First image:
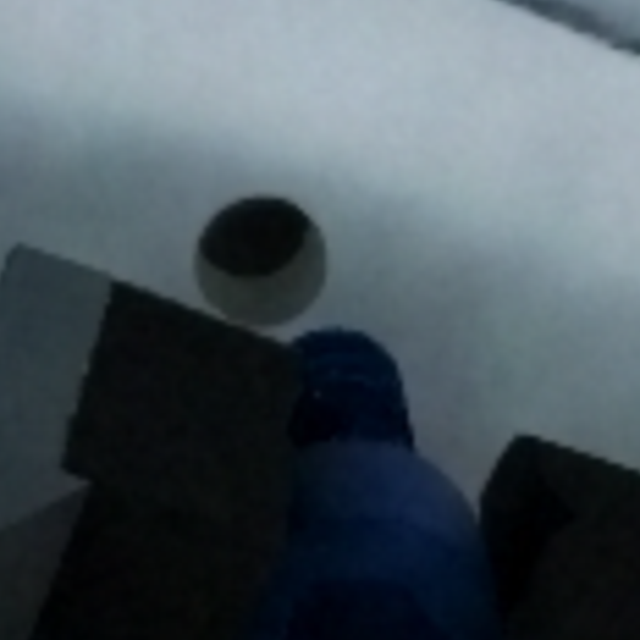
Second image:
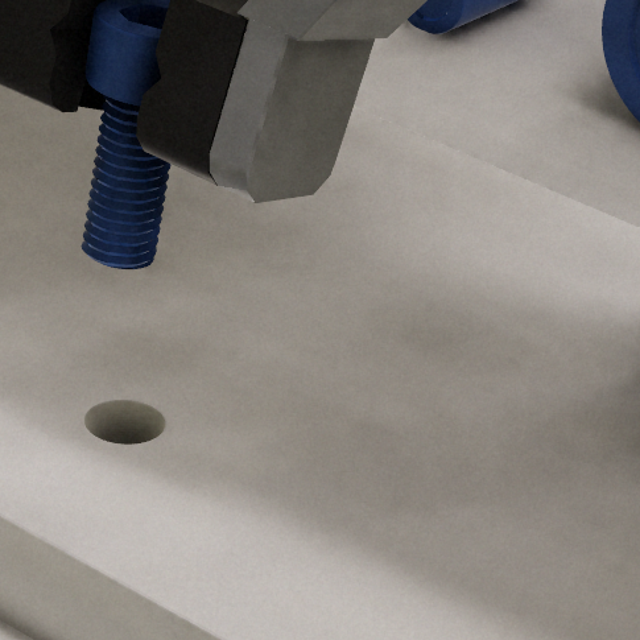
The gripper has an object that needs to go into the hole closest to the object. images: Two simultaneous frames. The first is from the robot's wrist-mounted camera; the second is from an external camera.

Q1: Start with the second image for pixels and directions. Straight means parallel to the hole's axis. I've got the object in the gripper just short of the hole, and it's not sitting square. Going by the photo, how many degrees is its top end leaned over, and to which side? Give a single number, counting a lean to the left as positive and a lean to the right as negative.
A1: -5°
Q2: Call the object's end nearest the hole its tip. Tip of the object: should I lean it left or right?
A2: Right.
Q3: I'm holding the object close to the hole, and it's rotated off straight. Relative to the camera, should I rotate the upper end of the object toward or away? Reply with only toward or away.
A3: toward
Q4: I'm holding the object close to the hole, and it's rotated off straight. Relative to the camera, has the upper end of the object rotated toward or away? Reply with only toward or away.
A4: away
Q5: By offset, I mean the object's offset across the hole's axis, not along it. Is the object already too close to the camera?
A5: No
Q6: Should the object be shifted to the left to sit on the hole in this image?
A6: No
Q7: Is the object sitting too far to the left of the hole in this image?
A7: Yes
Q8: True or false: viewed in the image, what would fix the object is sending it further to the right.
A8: True
